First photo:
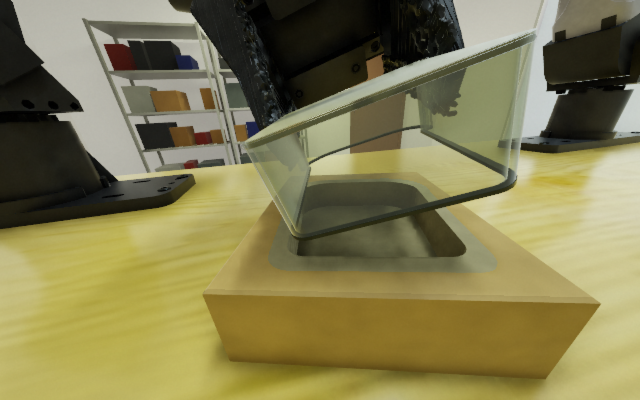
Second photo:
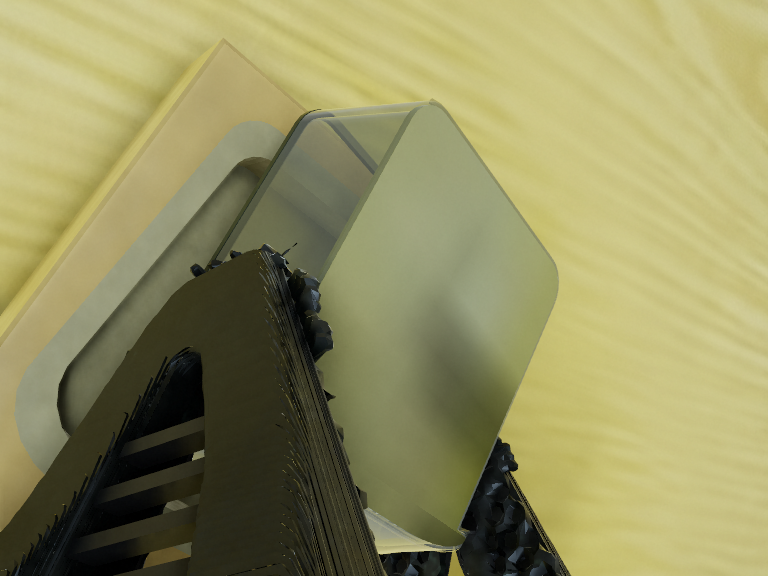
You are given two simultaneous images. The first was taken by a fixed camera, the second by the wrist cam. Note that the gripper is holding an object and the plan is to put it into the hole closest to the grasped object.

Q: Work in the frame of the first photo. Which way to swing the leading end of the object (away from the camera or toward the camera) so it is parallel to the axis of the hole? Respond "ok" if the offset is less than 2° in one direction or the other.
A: toward

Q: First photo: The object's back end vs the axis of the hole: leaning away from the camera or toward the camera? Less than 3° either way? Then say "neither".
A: toward

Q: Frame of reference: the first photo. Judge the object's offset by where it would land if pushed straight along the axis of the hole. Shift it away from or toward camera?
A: Away

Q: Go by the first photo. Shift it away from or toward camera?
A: Away
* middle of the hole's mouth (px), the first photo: (361, 206)
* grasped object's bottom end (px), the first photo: (369, 166)
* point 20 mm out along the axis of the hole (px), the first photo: (363, 156)
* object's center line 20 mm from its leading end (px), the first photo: (354, 104)
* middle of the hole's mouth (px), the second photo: (265, 359)
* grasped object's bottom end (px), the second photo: (317, 335)
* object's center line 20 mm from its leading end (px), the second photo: (408, 356)
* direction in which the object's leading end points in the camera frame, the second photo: [-0.72, -0.10, 0.69]
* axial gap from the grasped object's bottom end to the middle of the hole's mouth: 17.6 mm
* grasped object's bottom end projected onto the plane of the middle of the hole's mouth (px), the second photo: (278, 326)
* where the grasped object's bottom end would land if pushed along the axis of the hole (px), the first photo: (367, 213)

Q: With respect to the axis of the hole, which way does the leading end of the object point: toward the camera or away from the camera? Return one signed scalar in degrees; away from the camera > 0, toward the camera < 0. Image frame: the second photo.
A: -17.6

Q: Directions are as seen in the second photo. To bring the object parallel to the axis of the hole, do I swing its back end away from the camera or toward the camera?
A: toward
